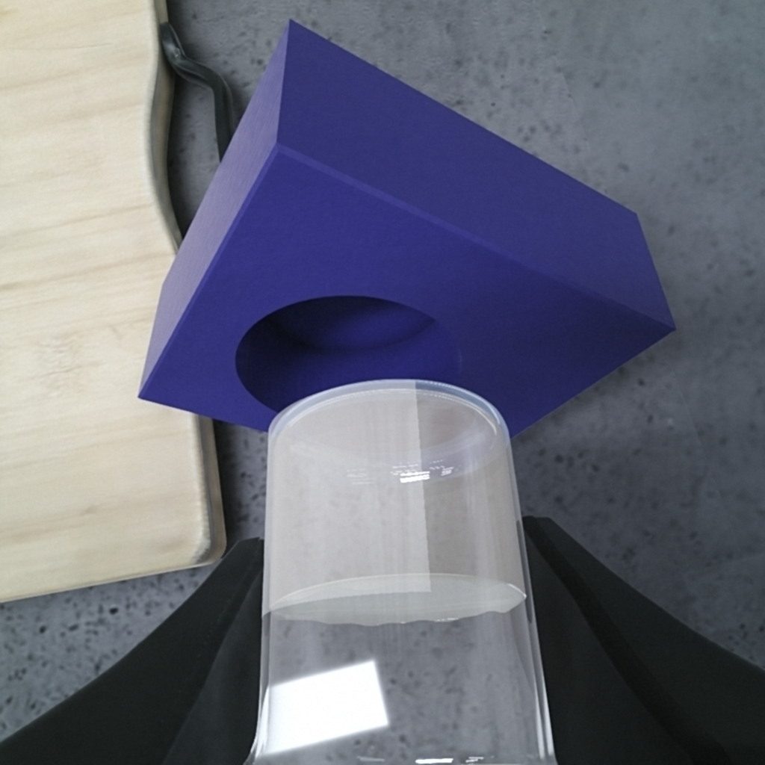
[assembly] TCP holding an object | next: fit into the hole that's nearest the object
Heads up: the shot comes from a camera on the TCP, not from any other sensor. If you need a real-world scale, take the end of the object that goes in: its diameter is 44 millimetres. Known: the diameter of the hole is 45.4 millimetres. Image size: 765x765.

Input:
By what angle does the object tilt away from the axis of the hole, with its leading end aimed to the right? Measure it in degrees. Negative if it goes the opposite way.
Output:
-1

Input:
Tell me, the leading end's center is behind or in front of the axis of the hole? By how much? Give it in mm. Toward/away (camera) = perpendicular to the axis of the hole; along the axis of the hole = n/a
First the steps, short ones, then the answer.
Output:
Leading end at (388, 421), hole at (349, 370)
Gap along the axis ≈ 13.4 mm
Pushed straight in, it lands at (386, 363)
Its miss has a component of 6.7 px toward the viewer
Scale that way ≈ 2.9 px/mm
Offset = 6.7 / 2.9 = 2.3 mm
So: 2.3 mm in front

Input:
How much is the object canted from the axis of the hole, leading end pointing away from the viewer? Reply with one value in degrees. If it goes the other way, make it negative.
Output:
-8

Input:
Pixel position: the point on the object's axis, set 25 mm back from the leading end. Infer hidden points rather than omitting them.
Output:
(395, 555)

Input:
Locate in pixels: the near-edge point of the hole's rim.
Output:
(345, 295)

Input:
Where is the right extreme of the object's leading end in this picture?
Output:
(494, 417)

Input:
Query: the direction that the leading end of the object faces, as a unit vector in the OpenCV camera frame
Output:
[-0.04, -0.89, 0.45]

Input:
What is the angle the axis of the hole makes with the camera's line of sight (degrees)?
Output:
55

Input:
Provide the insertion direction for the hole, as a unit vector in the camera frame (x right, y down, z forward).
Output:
[-0.02, -0.83, 0.56]

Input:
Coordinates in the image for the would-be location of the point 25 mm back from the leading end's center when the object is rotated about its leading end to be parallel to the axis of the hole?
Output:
(392, 550)
